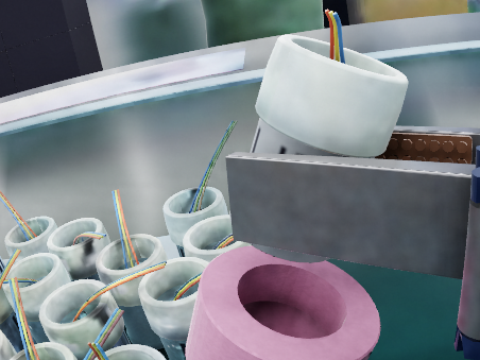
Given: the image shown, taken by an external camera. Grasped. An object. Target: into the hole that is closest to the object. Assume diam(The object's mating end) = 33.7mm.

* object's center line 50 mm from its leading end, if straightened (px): (336, 62)
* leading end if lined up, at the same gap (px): (312, 245)

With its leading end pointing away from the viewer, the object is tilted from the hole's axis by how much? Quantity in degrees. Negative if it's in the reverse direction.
1
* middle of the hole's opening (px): (293, 298)

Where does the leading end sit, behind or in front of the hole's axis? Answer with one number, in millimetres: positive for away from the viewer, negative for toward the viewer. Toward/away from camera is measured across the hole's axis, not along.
4.7
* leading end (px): (285, 228)
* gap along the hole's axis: 19.7 mm

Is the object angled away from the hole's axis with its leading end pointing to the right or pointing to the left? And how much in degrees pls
left, 2 deg

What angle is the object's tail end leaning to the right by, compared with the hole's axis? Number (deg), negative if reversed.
2
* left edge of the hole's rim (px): (239, 279)
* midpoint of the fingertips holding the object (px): (278, 175)
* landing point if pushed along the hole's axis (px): (269, 280)
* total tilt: 2 deg
